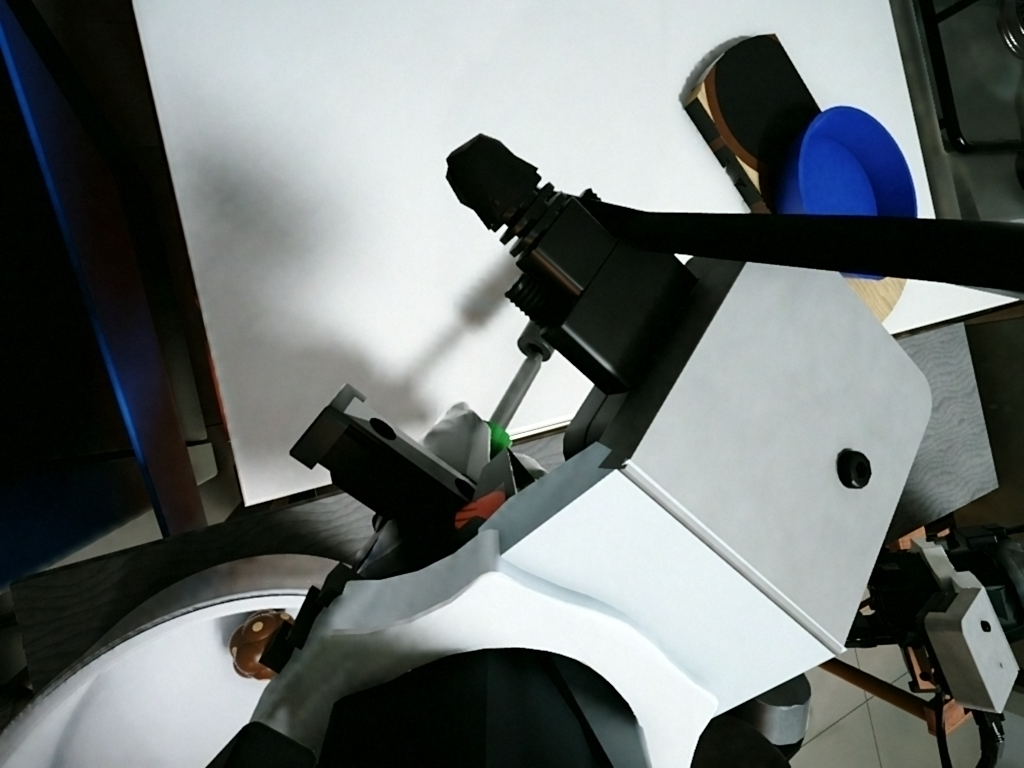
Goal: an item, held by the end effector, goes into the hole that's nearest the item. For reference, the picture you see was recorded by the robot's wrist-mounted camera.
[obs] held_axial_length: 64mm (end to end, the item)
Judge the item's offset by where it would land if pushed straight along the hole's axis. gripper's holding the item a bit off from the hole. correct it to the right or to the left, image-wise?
to the left
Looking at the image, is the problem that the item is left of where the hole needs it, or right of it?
It's right of it.
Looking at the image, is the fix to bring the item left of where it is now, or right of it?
The fix is to bring it left.
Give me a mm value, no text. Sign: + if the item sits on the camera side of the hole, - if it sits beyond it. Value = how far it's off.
1.8
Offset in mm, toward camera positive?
1.8 mm
